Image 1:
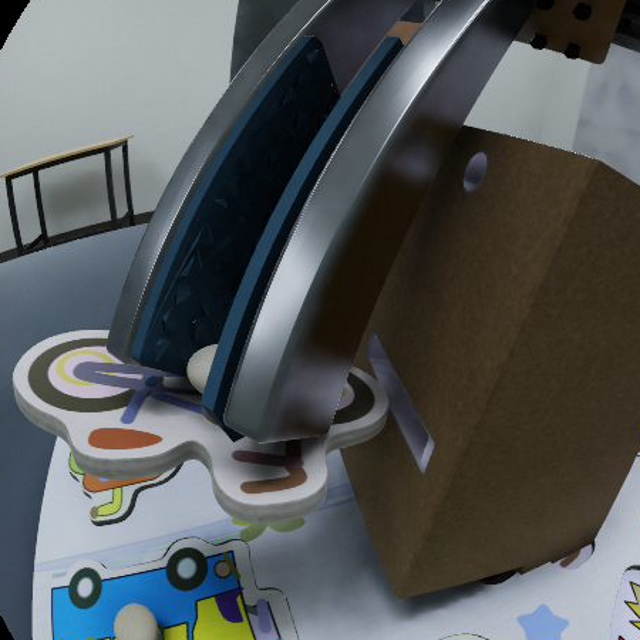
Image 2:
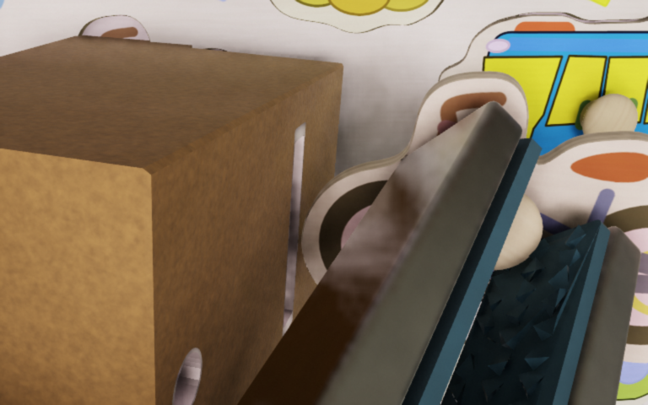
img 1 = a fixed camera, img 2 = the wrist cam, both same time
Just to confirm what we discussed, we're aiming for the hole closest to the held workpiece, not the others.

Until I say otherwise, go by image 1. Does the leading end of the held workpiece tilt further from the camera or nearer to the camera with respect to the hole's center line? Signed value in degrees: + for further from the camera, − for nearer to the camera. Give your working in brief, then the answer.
If it were straight, the held workpiece would be seen about 68° from end-on
It's seen about 69° from end-on
Its tail end leans 69 - 68 = 1° further from the camera, so its leading end points nearer to the camera
So: -1

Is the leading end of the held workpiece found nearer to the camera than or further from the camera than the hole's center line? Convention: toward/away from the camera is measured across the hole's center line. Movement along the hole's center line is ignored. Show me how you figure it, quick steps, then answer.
Image 1: leading end at (384, 396), hole at (393, 391)
Image 2: leading end at (303, 233), hole at (293, 233)
Let g be the gap along the axis, d the offset away from image 1's camera, and s the offset downward in image 1
s ≈ 1.2 mm
In image 1 it looks 1.7 mm out along the axis: 0.92 g + 0.39 d = 1.7
In image 2 it looks -0.3 mm across the axis (down is positive): 0.51 d - 0.86 s = -0.3
Solving: g = 1.2 mm, d = 1.4 mm
So: Further

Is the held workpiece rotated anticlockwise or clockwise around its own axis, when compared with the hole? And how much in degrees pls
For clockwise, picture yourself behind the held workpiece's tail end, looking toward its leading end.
9 degrees anticlockwise
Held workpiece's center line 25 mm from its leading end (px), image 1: (256, 388)
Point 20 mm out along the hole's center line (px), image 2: (411, 251)
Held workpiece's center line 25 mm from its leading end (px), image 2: (448, 258)
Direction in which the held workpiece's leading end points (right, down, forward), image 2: [-0.98, -0.16, 0.16]
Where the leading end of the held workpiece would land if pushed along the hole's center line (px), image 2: (296, 232)
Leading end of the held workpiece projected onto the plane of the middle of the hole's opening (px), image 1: (390, 397)

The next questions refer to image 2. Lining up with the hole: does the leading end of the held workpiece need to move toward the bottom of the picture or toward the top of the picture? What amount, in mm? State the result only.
0.3 mm down
